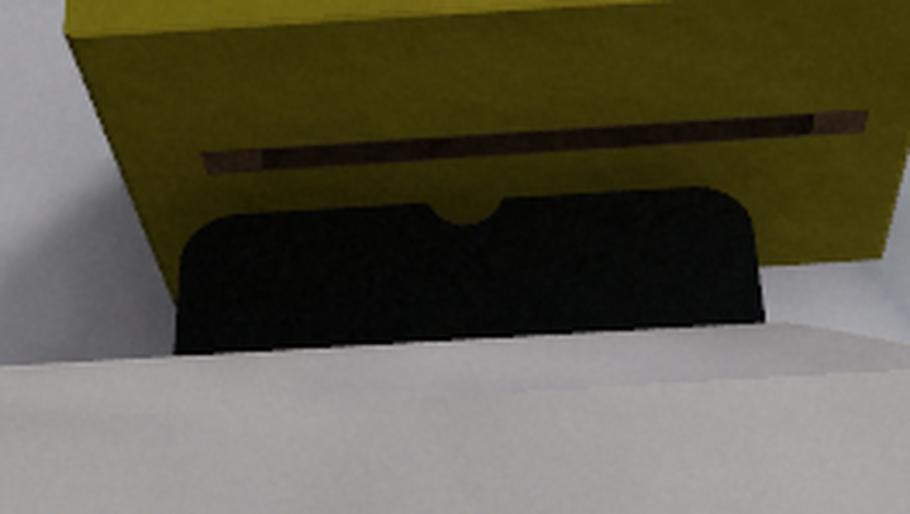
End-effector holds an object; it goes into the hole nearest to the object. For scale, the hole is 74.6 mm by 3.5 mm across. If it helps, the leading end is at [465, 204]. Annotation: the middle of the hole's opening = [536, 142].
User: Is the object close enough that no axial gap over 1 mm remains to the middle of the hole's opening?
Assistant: No
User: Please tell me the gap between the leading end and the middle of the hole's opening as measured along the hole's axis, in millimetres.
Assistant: 12.6 mm
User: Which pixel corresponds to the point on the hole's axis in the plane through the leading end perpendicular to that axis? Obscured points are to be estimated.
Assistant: [542, 215]
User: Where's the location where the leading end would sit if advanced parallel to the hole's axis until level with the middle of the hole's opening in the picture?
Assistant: [461, 130]
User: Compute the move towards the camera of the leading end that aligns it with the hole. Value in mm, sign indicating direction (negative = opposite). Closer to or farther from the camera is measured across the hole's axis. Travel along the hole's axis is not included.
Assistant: -2.8
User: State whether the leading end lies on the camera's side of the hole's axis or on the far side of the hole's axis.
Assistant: Camera's side
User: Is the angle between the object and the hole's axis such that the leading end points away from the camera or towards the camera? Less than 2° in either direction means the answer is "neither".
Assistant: neither
